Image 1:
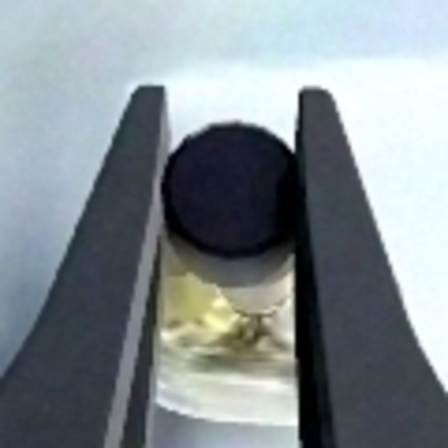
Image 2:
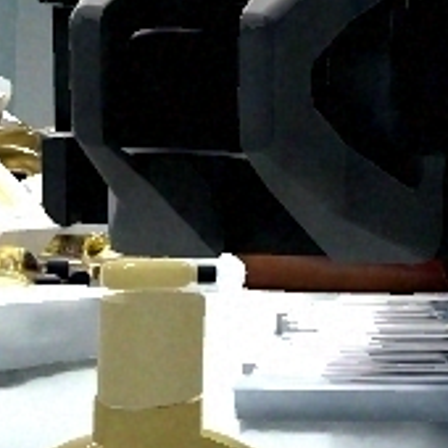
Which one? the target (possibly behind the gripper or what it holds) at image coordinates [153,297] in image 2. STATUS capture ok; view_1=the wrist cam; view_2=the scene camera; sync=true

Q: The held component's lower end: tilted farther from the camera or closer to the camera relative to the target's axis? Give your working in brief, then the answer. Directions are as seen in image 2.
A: If it were straight, the held component would be seen about 90° from end-on
It's seen about 93° from end-on
Its top leans 93 - 90 = 3° farther from the camera, so its lower end points closer to the camera
Final answer: Closer

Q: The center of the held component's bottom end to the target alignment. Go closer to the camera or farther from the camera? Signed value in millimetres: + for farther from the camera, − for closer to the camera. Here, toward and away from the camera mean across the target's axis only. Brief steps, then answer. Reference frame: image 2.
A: Image 2: lower end at x=189, y=156, target at x=153, y=297
Image 1: lower end at x=233, y=222, target at x=257, y=240
Let g be the gap along the axis, d the offset away from image 2's camera, and s the offset to the right in image 2
s ≈ 3.6 mm
In image 2 it looks 16.5 mm out along the axis: 0.99 g + 0.14 d = 16.5
In image 1 it looks 1.9 mm out along the axis: 0.29 g - 0.91 d - 0.28 s = 1.9
Solving: g = 16.4 mm, d = 2.0 mm
Final answer: -2.0
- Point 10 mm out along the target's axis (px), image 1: x=258, y=215
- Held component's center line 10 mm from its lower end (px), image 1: x=233, y=196
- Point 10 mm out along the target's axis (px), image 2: x=156, y=210
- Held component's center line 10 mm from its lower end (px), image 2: x=193, y=73
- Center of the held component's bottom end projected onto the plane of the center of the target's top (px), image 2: x=185, y=294
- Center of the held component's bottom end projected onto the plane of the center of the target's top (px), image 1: x=234, y=262
